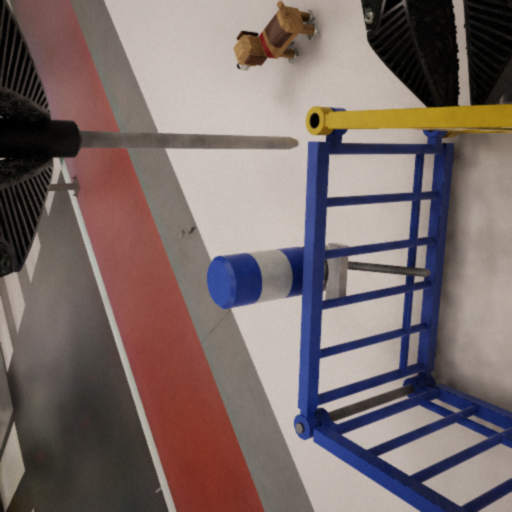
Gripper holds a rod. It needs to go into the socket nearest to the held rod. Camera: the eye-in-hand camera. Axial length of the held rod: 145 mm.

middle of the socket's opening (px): [314, 120]
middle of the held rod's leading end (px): [296, 143]
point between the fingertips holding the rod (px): [32, 138]
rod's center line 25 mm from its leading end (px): [256, 142]
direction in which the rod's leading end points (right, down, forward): [0.76, -0.11, 0.64]
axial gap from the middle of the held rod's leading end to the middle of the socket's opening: 14.0 mm
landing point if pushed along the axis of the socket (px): [318, 143]
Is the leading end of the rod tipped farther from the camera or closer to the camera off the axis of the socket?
farther
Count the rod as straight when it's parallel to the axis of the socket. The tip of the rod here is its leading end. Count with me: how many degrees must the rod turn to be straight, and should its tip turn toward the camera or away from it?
6 degrees, toward the camera.
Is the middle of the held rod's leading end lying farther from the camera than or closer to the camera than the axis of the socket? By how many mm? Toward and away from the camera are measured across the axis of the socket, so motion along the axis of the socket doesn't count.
3.8 mm closer
